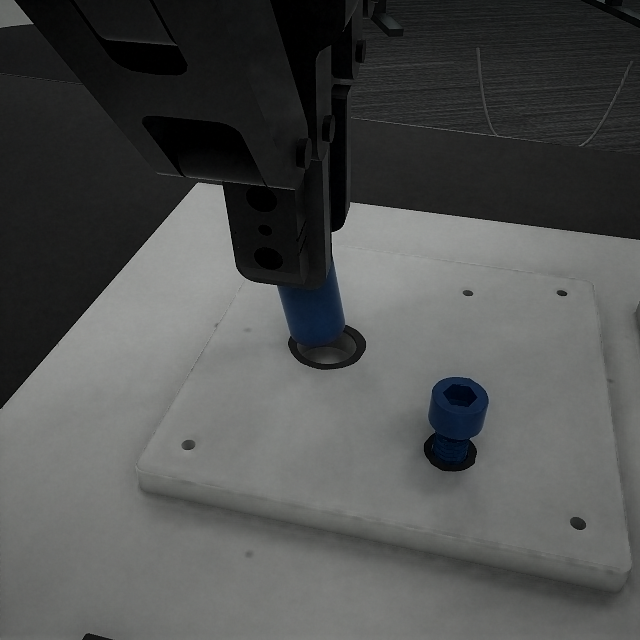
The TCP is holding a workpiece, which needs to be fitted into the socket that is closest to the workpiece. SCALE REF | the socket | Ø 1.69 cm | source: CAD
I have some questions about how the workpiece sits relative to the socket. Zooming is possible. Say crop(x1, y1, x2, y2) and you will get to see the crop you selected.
crop(270, 260, 390, 380)
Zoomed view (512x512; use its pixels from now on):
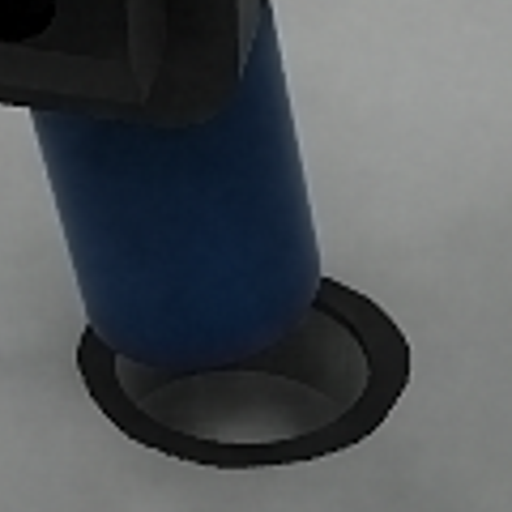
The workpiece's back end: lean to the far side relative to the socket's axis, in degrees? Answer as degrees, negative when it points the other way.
-8
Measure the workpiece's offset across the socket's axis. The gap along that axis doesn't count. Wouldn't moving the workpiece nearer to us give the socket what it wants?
Yes
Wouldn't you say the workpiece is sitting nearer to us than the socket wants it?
No
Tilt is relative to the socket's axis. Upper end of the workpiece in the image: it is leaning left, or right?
left
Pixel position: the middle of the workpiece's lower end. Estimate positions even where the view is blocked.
(203, 285)
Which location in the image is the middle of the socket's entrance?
(242, 359)
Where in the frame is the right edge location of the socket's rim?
(371, 363)
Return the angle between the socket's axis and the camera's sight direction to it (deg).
51°
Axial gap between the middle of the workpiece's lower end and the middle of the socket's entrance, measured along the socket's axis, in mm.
5 mm
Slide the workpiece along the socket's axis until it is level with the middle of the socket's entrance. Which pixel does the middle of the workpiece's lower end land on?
(201, 346)
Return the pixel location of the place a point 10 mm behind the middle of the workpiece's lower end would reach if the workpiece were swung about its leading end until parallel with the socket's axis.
(206, 162)
